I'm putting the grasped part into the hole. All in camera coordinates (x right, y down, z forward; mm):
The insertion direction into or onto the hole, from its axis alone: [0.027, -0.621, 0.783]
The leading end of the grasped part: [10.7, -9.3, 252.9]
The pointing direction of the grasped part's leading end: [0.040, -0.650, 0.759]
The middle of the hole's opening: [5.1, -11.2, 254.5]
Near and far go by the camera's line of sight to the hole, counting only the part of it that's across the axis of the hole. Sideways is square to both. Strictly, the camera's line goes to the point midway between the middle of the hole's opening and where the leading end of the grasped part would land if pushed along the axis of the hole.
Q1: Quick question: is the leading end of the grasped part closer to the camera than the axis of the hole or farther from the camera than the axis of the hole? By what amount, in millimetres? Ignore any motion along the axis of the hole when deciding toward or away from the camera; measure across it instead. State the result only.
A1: 0.5 mm farther

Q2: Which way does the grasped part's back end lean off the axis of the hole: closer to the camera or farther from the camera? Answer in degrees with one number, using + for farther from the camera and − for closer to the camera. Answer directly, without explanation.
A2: 2

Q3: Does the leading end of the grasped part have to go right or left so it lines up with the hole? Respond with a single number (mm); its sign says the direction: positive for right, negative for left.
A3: -5.7

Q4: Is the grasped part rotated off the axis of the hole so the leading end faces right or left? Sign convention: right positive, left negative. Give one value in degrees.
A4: 1
